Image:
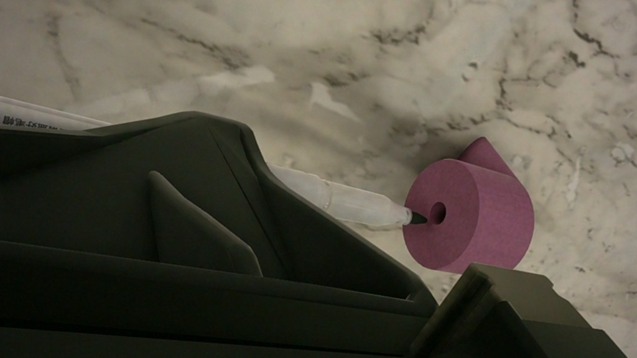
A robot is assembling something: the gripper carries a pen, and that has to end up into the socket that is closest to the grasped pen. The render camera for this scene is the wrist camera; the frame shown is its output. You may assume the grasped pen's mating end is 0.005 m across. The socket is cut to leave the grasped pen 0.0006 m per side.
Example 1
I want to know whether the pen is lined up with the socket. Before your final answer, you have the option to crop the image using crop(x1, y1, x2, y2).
crop(350, 160, 470, 280)
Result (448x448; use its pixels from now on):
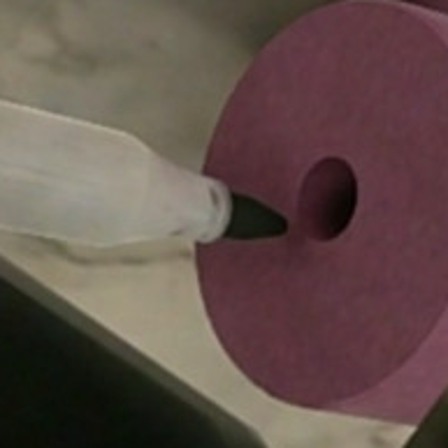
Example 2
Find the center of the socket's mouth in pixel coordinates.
(327, 199)
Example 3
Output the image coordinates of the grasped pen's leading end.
(285, 227)
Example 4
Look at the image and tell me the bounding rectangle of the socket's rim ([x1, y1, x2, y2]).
[297, 156, 358, 242]
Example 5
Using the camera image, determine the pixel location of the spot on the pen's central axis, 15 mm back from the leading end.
(121, 191)
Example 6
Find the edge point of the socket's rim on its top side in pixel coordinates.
(336, 156)
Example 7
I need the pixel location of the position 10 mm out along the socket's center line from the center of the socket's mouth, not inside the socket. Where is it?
(218, 174)
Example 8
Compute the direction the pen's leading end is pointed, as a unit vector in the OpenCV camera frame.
[0.84, 0.20, 0.50]
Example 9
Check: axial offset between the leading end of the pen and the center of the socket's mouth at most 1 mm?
Yes
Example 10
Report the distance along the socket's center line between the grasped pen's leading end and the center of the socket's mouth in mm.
0 mm
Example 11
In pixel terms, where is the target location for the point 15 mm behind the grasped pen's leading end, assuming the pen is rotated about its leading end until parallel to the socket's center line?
(120, 191)
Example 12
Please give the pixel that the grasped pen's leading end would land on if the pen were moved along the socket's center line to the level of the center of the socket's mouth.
(290, 228)
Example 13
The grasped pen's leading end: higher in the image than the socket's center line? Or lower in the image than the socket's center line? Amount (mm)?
3 mm lower
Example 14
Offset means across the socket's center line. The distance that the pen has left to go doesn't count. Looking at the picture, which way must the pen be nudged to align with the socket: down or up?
Up
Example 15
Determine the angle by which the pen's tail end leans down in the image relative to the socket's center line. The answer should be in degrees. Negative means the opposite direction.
0
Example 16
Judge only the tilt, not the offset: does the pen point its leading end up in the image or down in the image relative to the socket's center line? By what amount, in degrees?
0 degrees
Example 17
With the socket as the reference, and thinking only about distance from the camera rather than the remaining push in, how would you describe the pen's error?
Further from the camera than the target
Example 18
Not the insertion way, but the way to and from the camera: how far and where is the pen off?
3 mm too far from the camera
